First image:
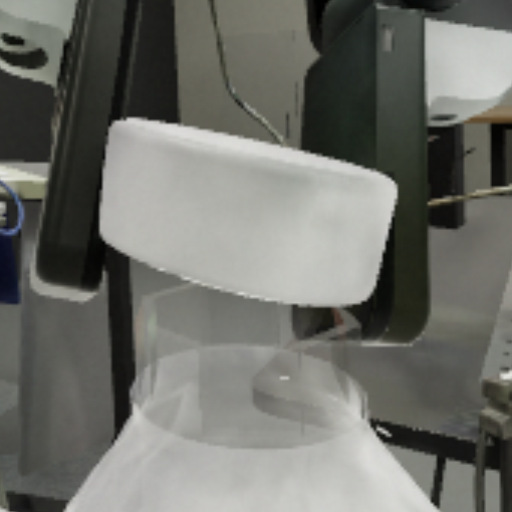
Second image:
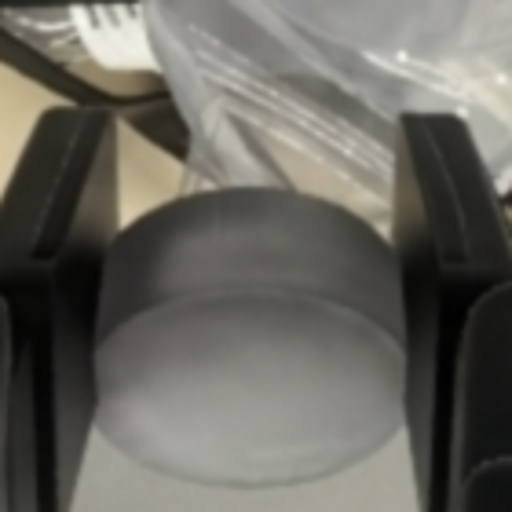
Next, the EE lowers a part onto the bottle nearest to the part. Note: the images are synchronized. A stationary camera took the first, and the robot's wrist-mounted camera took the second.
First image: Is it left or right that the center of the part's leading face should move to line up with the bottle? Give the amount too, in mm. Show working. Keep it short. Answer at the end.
Leading end at (224, 255), bottle at (240, 309)
Gap along the axis ≈ 6.5 mm
Pushed straight on, it lands at (227, 316)
Its miss has a component of 13.7 px left
Scale that way ≈ 9.47 px/mm
Offset = 13.7 / 9.47 = 1.4 mm
Final answer: right, 1.4 mm

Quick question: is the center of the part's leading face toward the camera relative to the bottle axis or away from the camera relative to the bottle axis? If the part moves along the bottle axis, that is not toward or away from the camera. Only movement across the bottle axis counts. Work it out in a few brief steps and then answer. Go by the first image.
The first image: leading end at (224, 255), bottle at (240, 309)
The second image: leading end at (249, 290), bottle at (285, 231)
Let g be the gap along the axis, d the offset away from the first image's camera, and s the offset to the right in the first image
s ≈ -1.5 mm
In the first image it looks 5.5 mm out along the axis: 0.95 g + 0.32 d = 5.5
In the second image it looks 6.3 mm out along the axis: 0.75 g - 0.67 d + 0.01 s = 6.3
Solving: g = 6.5 mm, d = -2.1 mm
Final answer: toward

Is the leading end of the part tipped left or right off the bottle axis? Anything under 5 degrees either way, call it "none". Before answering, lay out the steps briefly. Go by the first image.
Leading end at (224, 255)
10 mm back along its center line: (244, 163)
If it were straight, that would be at (219, 161)
The difference has a component of 24.6 px right
At about 9.71 px/mm, that's 24.6 / 9.71 = 2.5 mm
Its tail end leans asin(2.5 / 10) = 14° that way, so its leading end points left
Final answer: left
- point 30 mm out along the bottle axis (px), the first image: (228, 33)
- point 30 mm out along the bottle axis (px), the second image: (196, 502)
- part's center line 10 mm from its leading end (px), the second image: (249, 380)
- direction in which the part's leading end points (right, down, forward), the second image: [-0.01, -0.62, 0.79]
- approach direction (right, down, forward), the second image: [0.24, -0.58, 0.78]
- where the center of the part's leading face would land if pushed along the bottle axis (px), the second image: (266, 240)
